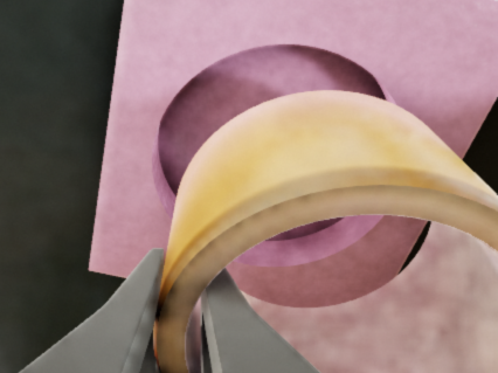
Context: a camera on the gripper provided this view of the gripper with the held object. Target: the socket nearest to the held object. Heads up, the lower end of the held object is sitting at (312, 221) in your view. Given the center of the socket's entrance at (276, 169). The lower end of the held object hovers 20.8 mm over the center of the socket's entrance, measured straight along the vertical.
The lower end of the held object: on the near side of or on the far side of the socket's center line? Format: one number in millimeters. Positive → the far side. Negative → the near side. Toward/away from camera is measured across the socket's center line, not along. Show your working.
Leading end at (312, 221), socket at (276, 169)
Gap along the axis ≈ 20.8 mm
Pushed straight in, it lands at (302, 185)
Its miss has a component of 21.1 px to the far side
Scale that way ≈ 2.52 px/mm
Offset = 21.1 / 2.52 = 8.4 mm
Final answer: 8.4
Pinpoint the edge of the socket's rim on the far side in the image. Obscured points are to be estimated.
(300, 264)
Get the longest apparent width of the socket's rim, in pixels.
256
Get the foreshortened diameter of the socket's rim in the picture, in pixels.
220
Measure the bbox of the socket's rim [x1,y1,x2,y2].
[152, 44, 407, 266]
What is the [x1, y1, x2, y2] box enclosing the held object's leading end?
[174, 89, 458, 322]
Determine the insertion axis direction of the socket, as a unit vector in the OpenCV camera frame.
[0.06, -0.46, 0.89]
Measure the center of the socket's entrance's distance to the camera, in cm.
15.5 cm
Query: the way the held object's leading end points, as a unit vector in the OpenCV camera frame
[0.05, -0.45, 0.89]
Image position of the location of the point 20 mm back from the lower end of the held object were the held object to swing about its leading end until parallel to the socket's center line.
(325, 266)
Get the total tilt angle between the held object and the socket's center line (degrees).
1
